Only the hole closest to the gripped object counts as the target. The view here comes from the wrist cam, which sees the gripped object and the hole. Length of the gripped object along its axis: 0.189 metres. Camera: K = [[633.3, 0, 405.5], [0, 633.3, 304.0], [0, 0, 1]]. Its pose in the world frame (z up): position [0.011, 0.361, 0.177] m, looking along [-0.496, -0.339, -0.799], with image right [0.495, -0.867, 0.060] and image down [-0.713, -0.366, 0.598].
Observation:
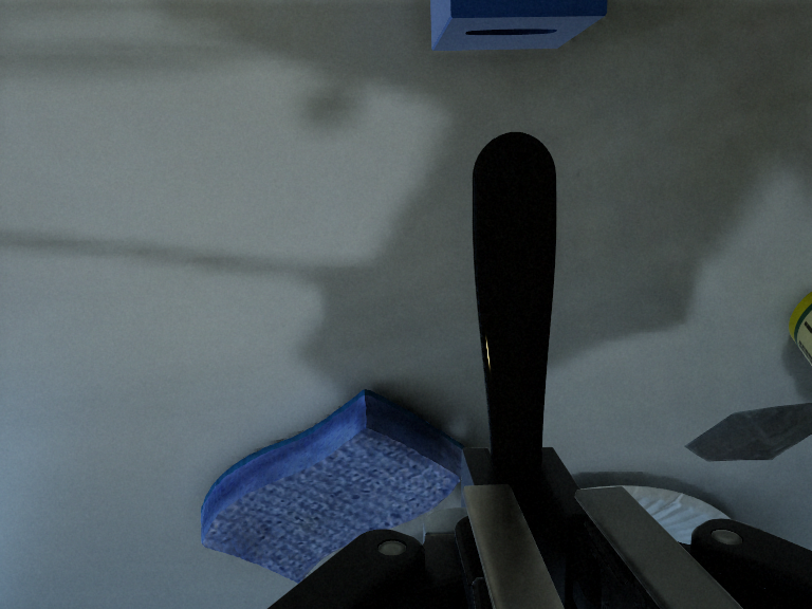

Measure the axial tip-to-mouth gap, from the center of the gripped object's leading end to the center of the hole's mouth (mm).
24.1
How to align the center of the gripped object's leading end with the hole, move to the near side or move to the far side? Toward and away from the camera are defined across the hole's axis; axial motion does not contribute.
far side
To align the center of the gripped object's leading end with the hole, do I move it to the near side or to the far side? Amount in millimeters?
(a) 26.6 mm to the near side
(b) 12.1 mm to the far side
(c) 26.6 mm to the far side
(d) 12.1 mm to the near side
b
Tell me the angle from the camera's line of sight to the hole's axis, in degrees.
78
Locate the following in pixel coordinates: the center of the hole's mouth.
[511, 32]
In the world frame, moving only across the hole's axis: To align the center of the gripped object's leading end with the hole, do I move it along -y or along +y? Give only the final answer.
-y
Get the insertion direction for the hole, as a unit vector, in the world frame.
[0.78, 0.45, -0.44]
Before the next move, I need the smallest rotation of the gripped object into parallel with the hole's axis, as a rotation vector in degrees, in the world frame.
[2, -2, 1]
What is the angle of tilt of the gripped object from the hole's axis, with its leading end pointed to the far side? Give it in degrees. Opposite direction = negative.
3
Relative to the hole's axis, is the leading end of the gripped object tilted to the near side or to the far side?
far side
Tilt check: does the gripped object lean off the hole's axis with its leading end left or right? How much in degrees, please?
1° right
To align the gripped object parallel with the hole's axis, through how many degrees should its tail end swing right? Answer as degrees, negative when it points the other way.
1
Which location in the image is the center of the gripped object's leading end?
[514, 132]
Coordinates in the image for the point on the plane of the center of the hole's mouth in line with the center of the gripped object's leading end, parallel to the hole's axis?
[514, 19]
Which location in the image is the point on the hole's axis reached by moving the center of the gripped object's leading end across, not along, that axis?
[511, 136]
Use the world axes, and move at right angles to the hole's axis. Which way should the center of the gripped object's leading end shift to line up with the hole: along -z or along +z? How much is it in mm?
10.7 mm -z
